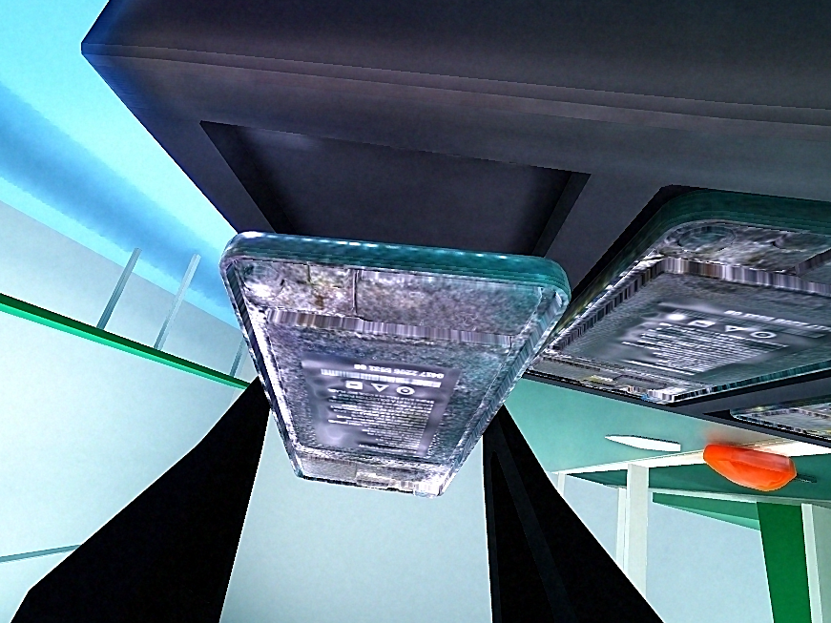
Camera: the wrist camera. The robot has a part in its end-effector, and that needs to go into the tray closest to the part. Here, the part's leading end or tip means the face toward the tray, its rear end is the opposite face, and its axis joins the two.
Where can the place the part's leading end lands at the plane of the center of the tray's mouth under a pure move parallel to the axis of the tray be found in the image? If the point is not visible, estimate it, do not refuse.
[403, 290]
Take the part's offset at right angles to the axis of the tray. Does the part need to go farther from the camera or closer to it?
Farther from the camera, by 4 mm.
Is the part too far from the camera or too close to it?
Too close to the camera, by 4 mm.
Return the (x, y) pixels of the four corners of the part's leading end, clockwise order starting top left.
[220, 225], [577, 257], [441, 483], [298, 464]
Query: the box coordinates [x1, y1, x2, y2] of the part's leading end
[220, 225, 577, 483]
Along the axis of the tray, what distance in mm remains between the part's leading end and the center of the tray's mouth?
47 mm
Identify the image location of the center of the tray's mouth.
[402, 293]
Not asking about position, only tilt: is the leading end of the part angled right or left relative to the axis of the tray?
left
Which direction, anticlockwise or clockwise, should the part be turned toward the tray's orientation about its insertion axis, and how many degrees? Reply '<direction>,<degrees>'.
anticlockwise,6.5
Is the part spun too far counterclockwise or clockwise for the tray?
Clockwise
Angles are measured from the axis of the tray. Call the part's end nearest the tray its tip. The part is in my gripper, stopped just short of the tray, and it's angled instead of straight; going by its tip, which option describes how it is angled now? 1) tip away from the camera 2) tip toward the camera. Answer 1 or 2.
1
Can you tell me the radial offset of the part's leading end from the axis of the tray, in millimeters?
4
